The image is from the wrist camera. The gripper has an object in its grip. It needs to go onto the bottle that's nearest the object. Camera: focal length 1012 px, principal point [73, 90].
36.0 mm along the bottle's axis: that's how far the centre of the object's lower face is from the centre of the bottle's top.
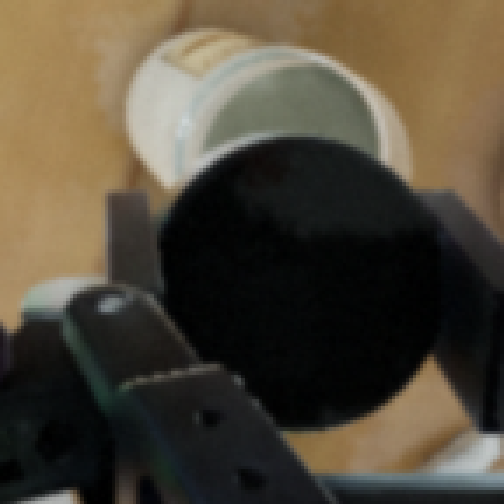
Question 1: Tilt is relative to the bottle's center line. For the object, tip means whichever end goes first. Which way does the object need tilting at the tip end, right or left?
Left

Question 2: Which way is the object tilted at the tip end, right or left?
Right

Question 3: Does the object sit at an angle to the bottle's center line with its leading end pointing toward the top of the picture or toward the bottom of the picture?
Down

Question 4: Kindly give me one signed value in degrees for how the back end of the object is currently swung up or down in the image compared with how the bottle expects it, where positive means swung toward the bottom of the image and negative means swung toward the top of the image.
-6°

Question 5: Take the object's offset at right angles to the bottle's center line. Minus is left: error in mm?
-10.9 mm

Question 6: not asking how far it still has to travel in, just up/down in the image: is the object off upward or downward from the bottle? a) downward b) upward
a

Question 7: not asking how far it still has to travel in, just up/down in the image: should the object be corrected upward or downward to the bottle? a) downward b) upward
b
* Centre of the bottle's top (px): [285, 159]
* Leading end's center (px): [282, 270]
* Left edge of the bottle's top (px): [191, 161]
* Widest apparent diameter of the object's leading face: 279 px
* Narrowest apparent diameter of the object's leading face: 276 px
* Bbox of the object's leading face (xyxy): [143, 131, 421, 409]
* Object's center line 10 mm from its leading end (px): [296, 282]
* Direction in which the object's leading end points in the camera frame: [0.00, -0.01, 1.00]
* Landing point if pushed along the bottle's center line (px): [229, 218]
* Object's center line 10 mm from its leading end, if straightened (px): [301, 289]
